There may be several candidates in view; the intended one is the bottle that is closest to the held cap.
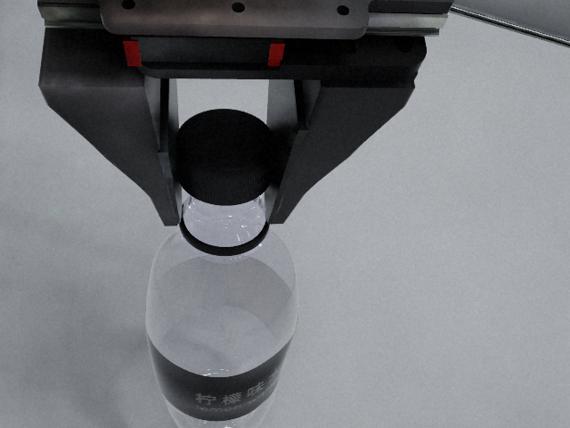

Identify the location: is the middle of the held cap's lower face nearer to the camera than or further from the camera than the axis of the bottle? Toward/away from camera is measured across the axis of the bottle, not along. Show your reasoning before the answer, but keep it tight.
Leading end at [224, 171], bottle at [225, 187]
Gap along the axis ≈ 5.4 mm
Pushed straight on, it lands at [224, 183]
Its miss has a component of 4.0 px further from the camera
Scale that way ≈ 2.21 px/mm
Offset = 4.0 / 2.21 = 1.8 mm
=> further

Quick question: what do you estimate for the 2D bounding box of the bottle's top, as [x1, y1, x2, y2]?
[186, 161, 264, 216]

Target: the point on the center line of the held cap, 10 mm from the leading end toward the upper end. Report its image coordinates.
[225, 147]

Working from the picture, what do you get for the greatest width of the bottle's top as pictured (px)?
78

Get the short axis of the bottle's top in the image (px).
55

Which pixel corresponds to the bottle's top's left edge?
[186, 186]

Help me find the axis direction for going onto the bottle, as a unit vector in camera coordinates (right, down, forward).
[-0.09, 0.67, 0.73]

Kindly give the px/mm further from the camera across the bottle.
2.2

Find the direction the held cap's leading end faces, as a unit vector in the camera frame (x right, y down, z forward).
[-0.09, 0.67, 0.73]

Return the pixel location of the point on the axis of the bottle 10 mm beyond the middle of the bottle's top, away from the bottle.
[226, 164]

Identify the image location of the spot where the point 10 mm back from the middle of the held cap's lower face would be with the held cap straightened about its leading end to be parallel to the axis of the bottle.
[225, 147]

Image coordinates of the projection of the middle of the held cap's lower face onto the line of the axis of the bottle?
[226, 175]

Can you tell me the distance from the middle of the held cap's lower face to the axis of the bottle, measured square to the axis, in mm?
1.9
